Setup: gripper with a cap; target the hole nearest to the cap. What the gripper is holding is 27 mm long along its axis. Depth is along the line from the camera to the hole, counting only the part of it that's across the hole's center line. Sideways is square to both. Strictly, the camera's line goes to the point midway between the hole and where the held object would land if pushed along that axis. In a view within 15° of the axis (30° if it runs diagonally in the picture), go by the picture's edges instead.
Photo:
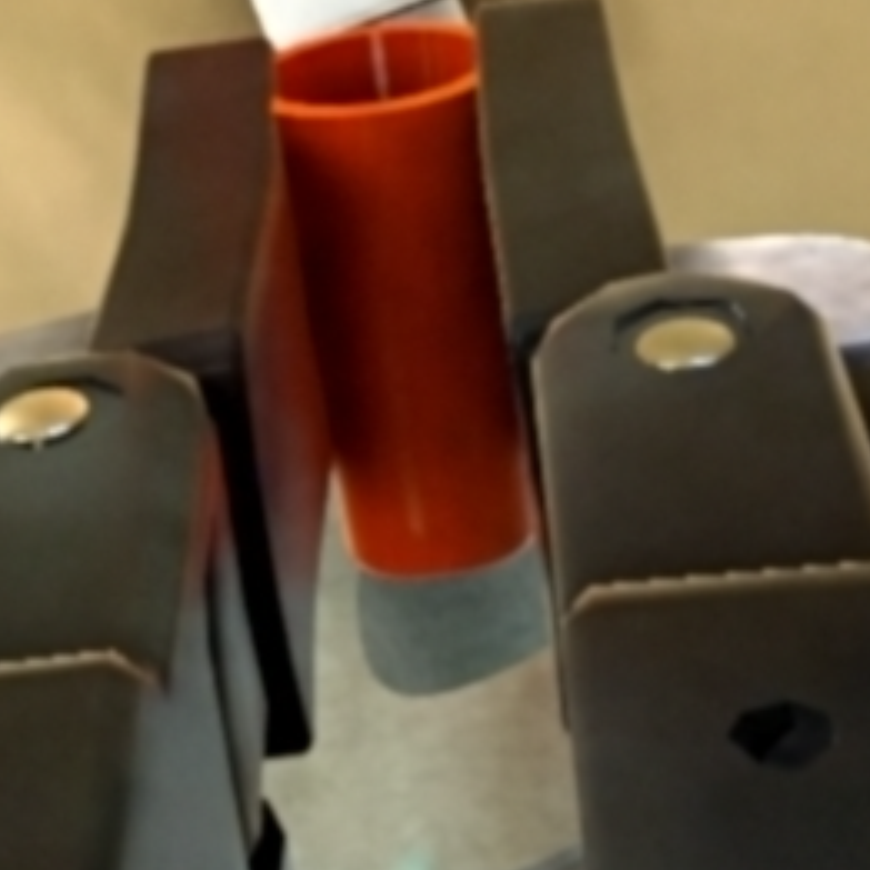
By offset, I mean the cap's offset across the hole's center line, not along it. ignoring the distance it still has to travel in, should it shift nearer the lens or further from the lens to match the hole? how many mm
further from the lens, 2 mm

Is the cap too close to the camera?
Yes.

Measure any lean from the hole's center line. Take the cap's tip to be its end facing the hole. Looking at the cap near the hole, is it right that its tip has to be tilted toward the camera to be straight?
No

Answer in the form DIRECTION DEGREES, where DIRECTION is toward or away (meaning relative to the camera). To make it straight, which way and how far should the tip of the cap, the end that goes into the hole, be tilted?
away 11

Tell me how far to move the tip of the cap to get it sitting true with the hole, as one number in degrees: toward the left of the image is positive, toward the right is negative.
-25°
